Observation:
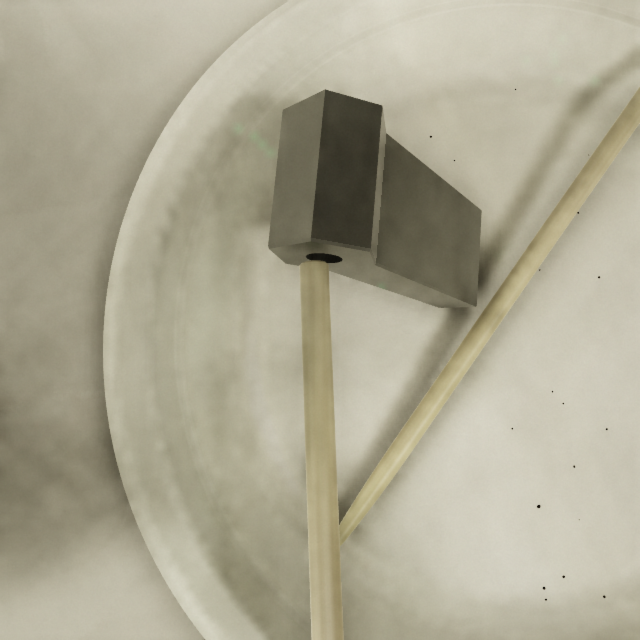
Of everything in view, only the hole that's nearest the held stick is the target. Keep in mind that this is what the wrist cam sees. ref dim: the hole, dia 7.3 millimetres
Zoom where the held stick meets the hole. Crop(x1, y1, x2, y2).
crop(220, 190, 410, 380)
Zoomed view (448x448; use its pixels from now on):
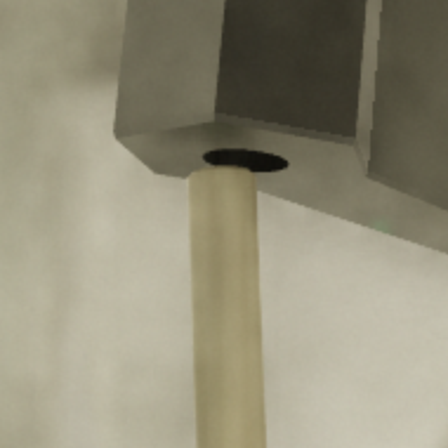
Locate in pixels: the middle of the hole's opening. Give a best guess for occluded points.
x=245, y=161
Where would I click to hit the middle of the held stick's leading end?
x=221, y=172
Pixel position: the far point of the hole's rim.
x=244, y=171
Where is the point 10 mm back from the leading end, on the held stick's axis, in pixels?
x=225, y=297
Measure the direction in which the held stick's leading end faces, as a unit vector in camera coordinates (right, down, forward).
[-0.04, -0.99, 0.11]
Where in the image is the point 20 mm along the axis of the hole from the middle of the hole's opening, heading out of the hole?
x=223, y=398
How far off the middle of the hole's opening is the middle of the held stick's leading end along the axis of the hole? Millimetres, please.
2.4 mm
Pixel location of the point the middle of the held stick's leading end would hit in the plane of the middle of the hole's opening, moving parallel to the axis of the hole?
x=224, y=143
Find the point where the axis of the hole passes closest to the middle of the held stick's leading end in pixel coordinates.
x=243, y=188
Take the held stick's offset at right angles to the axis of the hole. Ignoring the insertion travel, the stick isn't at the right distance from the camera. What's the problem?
It's too close to the camera.
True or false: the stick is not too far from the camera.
True
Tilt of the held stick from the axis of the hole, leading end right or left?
Left
